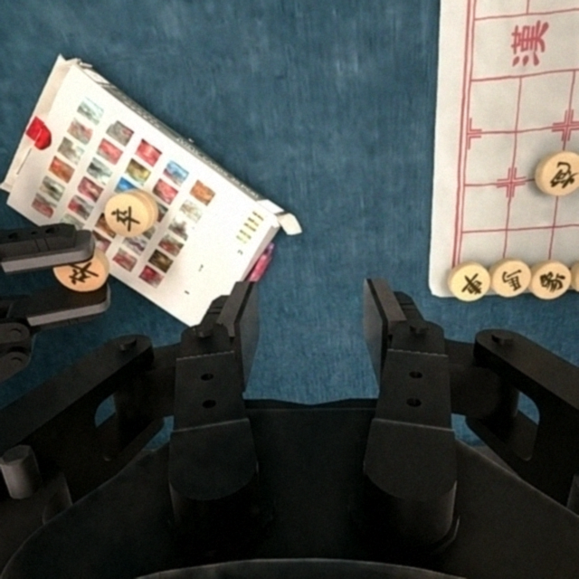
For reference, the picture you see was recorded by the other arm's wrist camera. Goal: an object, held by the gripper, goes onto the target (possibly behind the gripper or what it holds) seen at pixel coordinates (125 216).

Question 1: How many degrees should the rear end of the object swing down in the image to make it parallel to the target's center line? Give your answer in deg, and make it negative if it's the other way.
-15
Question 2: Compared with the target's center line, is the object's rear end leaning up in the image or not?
no
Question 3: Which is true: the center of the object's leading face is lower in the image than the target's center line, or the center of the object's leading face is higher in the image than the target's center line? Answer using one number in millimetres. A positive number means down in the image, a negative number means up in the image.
17.2
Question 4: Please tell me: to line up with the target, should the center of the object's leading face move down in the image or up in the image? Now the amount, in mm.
up, 17.2 mm
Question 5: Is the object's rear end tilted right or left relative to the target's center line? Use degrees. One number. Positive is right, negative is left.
7
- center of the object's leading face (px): x=84, y=262
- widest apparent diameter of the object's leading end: 53 px
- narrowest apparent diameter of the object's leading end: 39 px
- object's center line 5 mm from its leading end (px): x=82, y=267
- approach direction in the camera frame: [0.04, -0.37, 0.93]
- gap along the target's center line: 31.8 mm
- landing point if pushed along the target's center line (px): x=109, y=245
